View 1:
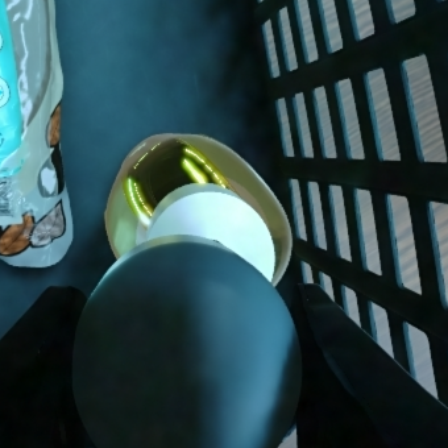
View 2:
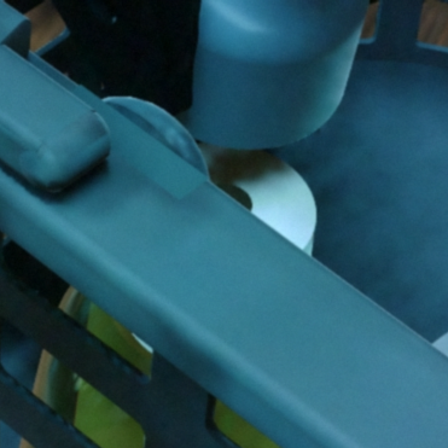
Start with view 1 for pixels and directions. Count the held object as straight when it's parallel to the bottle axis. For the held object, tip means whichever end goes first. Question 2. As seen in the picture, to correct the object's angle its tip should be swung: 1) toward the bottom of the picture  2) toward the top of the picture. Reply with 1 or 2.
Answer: 2
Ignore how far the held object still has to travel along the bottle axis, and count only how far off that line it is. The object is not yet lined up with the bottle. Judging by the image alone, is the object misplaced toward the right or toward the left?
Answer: Toward the left
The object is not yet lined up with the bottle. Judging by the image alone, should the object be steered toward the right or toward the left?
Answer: Toward the right
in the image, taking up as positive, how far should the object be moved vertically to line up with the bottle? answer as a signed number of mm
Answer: +9 mm
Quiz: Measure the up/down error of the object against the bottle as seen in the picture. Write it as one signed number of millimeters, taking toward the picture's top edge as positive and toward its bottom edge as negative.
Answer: -9 mm
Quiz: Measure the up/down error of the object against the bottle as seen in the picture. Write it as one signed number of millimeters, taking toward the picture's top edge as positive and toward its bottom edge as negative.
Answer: -9 mm
